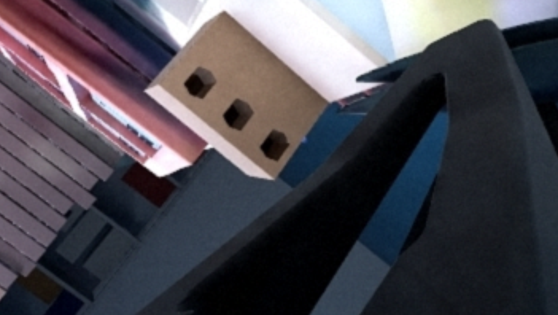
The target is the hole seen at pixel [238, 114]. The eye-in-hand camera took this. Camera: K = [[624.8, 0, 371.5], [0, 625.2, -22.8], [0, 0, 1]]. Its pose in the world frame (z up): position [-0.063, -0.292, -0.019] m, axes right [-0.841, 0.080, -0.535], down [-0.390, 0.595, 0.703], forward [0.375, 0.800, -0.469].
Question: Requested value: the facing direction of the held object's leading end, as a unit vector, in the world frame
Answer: [0.72, 0.67, 0.16]

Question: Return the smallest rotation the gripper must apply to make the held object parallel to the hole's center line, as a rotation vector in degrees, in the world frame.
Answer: [-7, 6, 8]

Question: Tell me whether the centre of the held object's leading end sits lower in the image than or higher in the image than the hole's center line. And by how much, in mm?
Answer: lower, 1 mm

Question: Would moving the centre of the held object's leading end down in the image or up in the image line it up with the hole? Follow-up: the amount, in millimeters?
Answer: up, 1 mm

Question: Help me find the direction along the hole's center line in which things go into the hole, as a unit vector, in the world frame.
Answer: [0.63, 0.78, 0.00]

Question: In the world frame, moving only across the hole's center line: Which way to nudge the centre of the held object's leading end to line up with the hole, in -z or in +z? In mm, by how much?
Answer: -z, 11 mm

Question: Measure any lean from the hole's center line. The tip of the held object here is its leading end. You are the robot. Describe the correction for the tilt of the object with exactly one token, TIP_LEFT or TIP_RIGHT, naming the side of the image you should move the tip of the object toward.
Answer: TIP_RIGHT

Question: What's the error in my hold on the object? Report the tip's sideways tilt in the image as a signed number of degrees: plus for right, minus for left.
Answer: -12°
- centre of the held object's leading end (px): [347, 95]
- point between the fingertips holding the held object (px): [486, 64]
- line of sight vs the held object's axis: 38°

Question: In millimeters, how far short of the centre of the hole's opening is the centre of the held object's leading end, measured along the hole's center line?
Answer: Unclear at this size: probably 129 to 159 mm. A closer look would help.
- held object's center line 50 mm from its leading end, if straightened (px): [481, 77]
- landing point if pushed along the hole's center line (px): [199, 115]
